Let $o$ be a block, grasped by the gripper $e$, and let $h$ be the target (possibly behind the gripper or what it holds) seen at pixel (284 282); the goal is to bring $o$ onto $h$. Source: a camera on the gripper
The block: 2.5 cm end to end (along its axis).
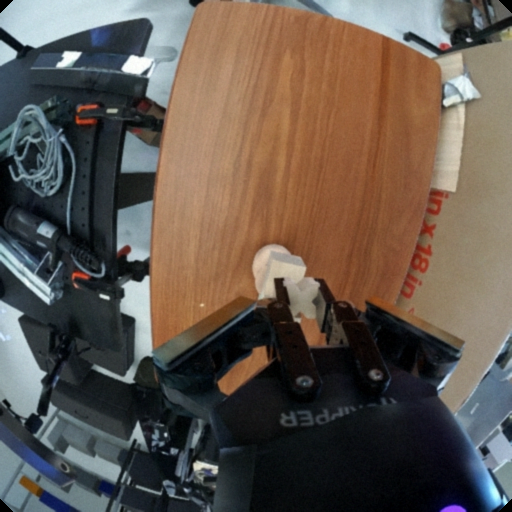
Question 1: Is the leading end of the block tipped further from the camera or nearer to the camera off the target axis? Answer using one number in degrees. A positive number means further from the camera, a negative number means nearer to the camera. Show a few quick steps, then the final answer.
If it were straight, the block would be seen about 28° from end-on
It's seen about 16° from end-on
Its tail end leans 28 - 16 = 12° nearer to the camera, so its leading end points further from the camera
Answer: 12
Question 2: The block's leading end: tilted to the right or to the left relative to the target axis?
Left
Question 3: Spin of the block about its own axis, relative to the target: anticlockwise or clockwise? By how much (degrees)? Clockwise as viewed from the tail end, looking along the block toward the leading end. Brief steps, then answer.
Across its leading end, its midline runs from (279, 292) to (311, 292)
Matched to the target, that would run from (279, 289) to (310, 295)
So it's rolled about 11° anticlockwise
Answer: 11° anticlockwise
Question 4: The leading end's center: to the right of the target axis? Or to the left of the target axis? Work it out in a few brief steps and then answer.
Leading end at (295, 292), target at (284, 282)
Gap along the axis ≈ 24.1 mm
Pushed straight on, it lands at (291, 279)
Its miss has a component of 7.8 px to the right
Scale that way ≈ 1.2 px/mm
Offset = 7.8 / 1.2 = 6.5 mm
Answer: Right
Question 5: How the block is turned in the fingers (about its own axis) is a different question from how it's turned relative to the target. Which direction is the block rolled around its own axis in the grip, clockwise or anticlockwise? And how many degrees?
0°
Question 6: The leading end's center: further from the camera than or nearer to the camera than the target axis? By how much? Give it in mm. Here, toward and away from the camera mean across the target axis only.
1.0 mm nearer
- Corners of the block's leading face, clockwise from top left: (280, 276), (312, 277), (309, 308), (278, 307)
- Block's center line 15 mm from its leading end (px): (298, 297)
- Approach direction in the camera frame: [0.02, -0.31, 0.95]
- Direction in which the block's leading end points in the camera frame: [0.01, -0.09, 1.00]
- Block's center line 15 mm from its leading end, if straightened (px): (298, 302)
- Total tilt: 13°
